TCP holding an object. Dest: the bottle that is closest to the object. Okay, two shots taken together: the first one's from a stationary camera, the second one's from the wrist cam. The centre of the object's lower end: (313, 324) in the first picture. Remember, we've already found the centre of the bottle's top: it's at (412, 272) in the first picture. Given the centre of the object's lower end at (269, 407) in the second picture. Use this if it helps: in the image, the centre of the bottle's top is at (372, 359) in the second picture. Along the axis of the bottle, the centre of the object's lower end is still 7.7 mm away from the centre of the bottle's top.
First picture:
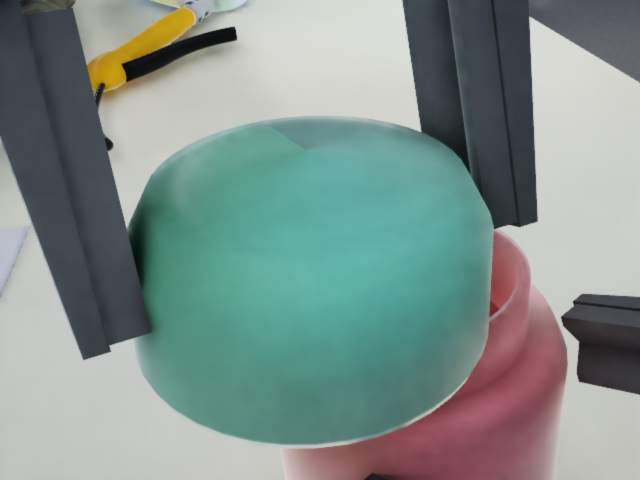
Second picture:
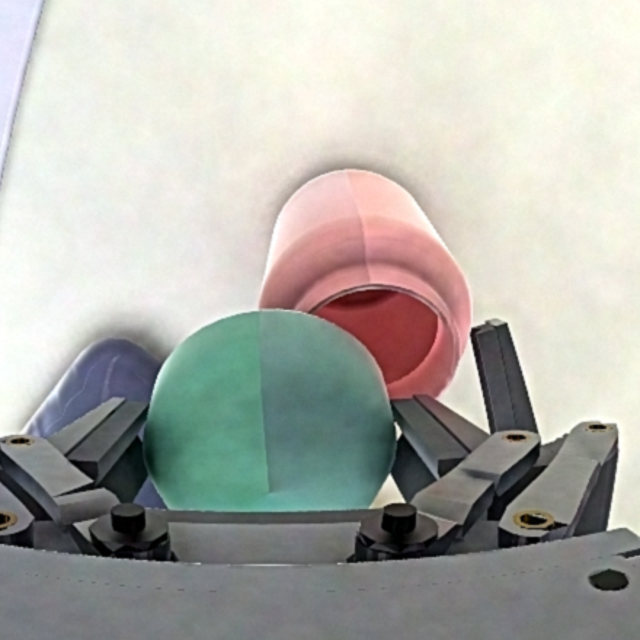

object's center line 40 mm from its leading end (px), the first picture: (306, 154)
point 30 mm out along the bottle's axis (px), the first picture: (408, 164)
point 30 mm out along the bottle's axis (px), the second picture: (380, 413)
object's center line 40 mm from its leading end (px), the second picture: (269, 491)
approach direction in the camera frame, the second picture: [0.17, -0.32, 0.93]
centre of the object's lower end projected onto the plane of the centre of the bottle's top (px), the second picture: (271, 394)
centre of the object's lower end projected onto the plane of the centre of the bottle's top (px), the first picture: (316, 351)
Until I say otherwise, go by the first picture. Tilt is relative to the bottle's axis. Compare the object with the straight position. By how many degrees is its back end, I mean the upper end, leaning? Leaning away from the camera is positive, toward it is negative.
+2°
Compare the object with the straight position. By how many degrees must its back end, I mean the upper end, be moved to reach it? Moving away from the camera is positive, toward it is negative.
-2°
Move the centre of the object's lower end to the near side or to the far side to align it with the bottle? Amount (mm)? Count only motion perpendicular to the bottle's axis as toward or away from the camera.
far side, 26 mm
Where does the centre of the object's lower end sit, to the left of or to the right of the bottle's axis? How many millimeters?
left, 23 mm
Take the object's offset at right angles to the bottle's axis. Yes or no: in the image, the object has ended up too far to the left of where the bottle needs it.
Yes
